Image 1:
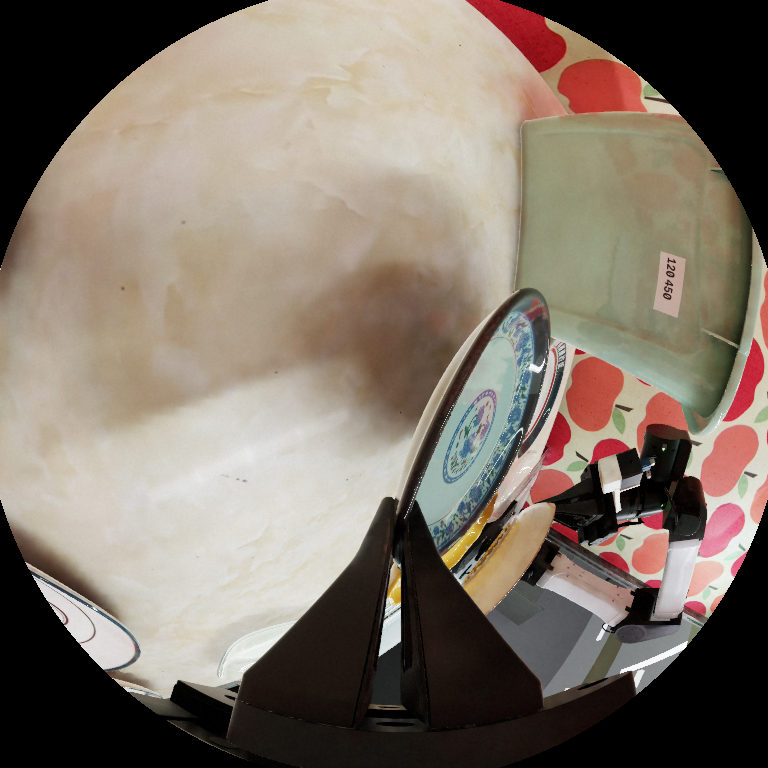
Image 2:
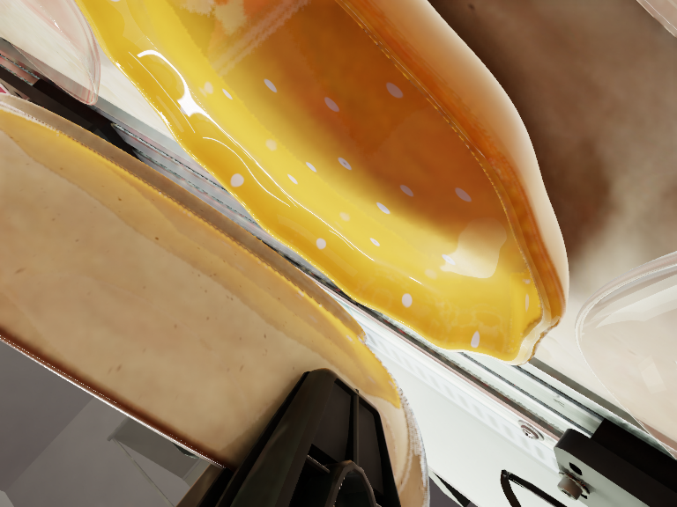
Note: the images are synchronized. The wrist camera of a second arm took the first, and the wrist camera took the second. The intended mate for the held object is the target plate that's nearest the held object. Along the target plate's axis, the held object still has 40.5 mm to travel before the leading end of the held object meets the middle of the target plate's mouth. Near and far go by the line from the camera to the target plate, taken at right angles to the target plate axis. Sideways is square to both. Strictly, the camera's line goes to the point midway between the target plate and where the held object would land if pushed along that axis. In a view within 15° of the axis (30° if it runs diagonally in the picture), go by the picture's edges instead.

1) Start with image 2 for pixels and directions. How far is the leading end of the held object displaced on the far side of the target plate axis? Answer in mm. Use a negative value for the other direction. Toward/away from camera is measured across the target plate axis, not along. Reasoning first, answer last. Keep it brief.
Image 2: leading end at (187, 230), target plate at (279, 152)
Image 1: leading end at (488, 551), target plate at (449, 551)
Let g be the gap along the axis, d the offset away from image 2's camera, and s the offset to the right in image 2
s ≈ -3.3 mm
In image 2 it looks 30.4 mm out along the axis: 0.96 g + 0.28 d = 30.4
In image 1 it looks 27.7 mm across the axis (right is positive): -0.96 d + 0.27 s = 27.7
Solving: g = 40.4 mm, d = -29.8 mm
So: -29.8
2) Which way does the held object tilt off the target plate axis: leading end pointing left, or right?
left
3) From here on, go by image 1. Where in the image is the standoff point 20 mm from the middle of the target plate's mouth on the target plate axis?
(461, 560)
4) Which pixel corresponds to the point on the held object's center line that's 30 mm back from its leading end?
(508, 565)
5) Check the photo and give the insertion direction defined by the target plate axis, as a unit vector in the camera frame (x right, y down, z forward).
[-0.63, -0.35, 0.69]
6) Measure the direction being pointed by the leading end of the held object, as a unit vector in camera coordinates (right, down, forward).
[-0.71, -0.42, 0.57]
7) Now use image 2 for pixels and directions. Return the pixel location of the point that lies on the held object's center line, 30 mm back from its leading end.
(117, 331)
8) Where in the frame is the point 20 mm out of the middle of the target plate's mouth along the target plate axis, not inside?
(235, 198)
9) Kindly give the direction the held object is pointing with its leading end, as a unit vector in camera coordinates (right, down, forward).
[0.52, -0.83, 0.21]
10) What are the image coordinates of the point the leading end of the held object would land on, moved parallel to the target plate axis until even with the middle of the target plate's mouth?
(292, 121)
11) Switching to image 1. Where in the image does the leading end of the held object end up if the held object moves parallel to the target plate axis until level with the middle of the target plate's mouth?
(463, 533)
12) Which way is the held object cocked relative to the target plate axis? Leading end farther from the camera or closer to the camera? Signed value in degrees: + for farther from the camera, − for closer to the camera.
-9
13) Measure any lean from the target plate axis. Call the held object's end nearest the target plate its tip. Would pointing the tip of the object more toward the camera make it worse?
Yes
